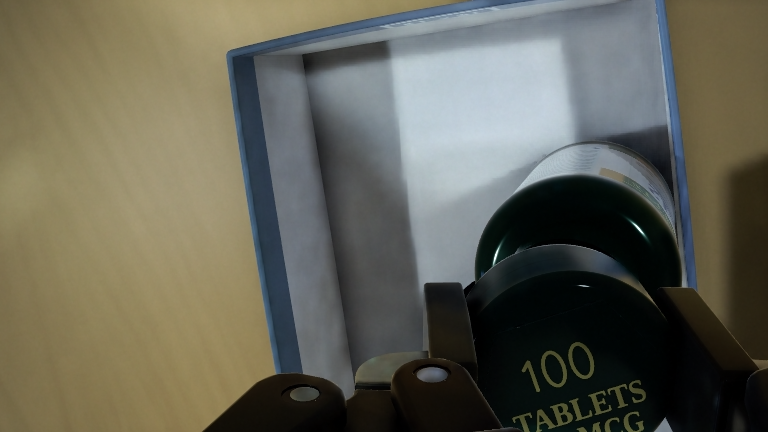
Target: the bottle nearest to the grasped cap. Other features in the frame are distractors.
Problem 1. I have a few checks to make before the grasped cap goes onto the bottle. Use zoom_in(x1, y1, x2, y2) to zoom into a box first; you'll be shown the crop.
zoom_in(438, 102, 768, 432)
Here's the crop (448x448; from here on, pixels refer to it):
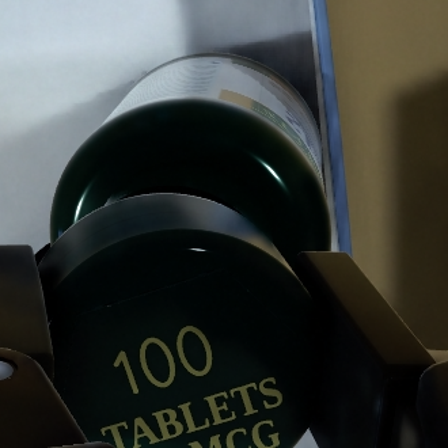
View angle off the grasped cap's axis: 26°

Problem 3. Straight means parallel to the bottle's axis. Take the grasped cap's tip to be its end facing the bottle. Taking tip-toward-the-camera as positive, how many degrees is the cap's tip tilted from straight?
2 degrees

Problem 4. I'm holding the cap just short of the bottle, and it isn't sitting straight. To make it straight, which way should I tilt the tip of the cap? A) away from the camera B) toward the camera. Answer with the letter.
A
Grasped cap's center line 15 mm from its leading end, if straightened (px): (146, 355)

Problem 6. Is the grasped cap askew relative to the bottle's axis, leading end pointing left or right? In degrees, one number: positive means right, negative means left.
-15
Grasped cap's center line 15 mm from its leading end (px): (175, 366)
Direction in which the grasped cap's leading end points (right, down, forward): [0.04, -0.29, 0.96]

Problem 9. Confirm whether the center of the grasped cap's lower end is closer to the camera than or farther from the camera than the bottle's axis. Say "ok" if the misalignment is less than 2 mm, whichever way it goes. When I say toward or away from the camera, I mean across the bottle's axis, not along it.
ok
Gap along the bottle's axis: 20.0 mm
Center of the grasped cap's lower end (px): (158, 319)
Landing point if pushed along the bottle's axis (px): (171, 278)
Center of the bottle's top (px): (172, 278)
